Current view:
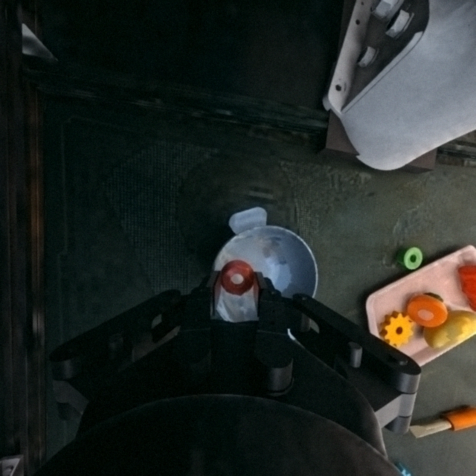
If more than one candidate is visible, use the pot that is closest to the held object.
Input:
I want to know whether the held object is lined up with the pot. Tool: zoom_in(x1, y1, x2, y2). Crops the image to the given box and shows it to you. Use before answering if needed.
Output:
zoom_in(60, 130, 340, 410)
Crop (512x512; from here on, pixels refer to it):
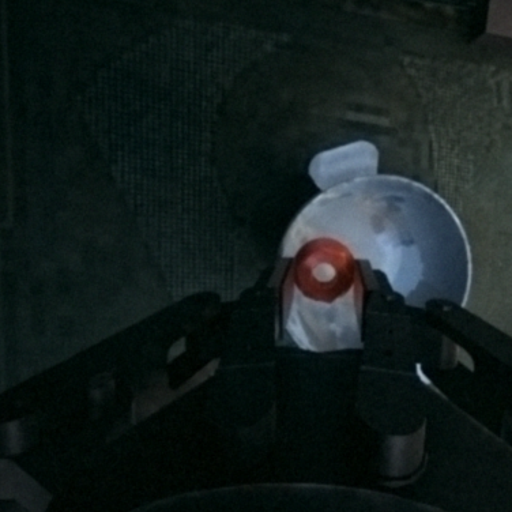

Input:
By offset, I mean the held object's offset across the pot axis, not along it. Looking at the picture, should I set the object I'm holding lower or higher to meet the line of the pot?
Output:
lower

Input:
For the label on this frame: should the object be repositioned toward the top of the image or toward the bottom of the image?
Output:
Bottom

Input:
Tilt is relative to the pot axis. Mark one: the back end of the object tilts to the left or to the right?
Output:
left

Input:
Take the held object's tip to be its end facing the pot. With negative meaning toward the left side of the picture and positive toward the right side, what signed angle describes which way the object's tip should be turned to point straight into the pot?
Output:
-10°

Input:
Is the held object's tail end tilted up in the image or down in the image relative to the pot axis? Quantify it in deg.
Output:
up, 2°

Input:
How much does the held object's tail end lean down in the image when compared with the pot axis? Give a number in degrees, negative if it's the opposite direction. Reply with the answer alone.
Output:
-2

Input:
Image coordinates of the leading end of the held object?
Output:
(324, 269)

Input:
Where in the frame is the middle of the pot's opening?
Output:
(378, 277)

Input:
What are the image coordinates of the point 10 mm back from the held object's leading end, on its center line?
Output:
(323, 274)

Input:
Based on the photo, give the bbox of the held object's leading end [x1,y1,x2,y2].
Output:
[292, 237, 356, 301]

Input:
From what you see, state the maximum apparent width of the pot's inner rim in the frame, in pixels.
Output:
199 px

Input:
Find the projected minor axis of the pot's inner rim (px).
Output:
184 px

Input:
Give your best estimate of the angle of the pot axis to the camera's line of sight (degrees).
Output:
26°

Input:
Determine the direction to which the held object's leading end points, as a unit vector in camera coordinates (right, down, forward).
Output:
[0.01, -0.03, 1.00]

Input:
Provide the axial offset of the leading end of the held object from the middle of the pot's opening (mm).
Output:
9 mm

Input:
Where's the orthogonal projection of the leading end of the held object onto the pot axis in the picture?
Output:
(384, 282)

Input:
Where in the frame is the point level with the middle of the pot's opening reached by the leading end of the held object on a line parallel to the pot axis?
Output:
(321, 264)
